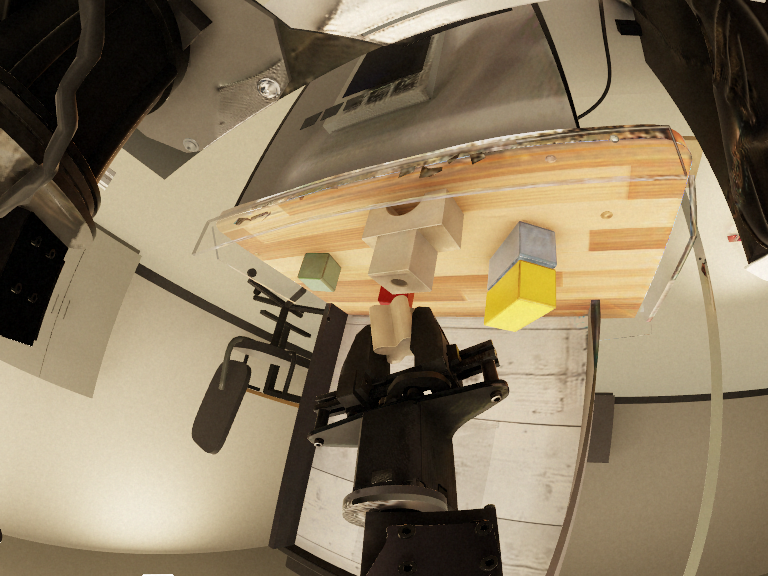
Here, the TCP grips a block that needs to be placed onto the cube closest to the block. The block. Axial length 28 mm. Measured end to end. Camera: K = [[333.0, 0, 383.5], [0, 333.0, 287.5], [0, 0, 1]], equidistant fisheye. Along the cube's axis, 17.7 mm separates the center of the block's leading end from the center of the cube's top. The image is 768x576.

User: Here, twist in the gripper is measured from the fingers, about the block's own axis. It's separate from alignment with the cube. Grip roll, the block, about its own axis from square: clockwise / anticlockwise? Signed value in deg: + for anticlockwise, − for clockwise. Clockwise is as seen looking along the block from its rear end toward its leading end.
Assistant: 0

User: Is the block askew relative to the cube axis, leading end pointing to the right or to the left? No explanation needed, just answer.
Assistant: left

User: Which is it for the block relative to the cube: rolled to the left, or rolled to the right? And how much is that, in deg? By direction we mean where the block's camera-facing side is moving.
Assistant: 7° right

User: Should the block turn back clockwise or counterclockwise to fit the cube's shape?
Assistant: counterclockwise

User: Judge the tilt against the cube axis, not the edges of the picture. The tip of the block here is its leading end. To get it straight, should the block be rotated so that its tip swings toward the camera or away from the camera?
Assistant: Toward the camera

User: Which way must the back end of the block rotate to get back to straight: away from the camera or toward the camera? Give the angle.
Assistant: Away from the camera, 17°

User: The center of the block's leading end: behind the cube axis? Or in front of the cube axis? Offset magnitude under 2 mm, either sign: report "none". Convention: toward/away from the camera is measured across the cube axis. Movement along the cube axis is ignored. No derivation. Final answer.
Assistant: none

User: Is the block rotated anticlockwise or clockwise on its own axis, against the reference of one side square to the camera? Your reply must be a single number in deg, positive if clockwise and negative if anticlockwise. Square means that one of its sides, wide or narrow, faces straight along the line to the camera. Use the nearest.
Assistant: -21

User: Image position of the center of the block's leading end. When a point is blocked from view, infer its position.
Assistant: (394, 310)

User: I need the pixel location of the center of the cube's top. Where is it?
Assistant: (399, 283)

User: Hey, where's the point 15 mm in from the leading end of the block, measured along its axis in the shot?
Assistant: (397, 331)

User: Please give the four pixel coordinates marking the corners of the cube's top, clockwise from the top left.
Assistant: (366, 275), (408, 270), (432, 292), (392, 294)

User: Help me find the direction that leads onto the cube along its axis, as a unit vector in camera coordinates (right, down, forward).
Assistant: [0.20, -0.90, 0.38]

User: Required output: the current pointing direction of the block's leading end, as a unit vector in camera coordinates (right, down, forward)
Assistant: [-0.12, -0.78, 0.62]

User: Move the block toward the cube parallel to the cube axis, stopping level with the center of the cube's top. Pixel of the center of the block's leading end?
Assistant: (399, 283)

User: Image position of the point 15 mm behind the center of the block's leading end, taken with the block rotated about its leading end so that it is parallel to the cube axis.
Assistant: (389, 334)

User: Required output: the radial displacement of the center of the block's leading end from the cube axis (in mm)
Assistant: 0
